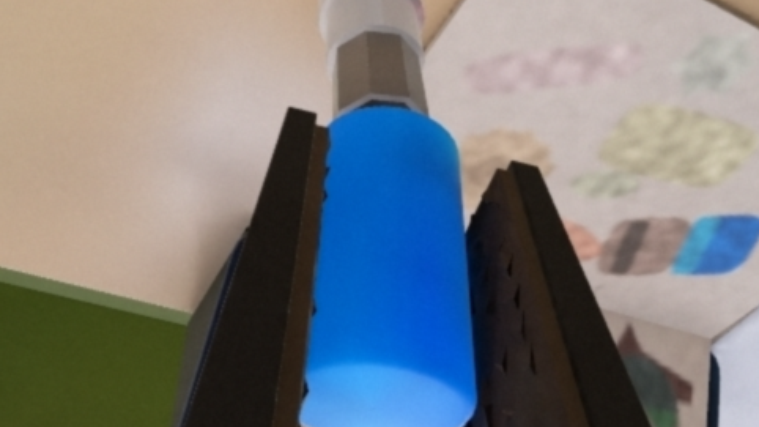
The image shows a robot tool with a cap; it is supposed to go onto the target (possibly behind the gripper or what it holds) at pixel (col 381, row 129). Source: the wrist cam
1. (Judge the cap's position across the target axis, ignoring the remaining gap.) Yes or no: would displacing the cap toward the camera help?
No
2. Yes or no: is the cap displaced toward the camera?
Yes
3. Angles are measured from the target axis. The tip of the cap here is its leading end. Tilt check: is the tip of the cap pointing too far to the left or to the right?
right
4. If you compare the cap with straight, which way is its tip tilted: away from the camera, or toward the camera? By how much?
Toward the camera, 2 degrees
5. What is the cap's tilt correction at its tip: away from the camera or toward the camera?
The tip needs 2° away from the camera.
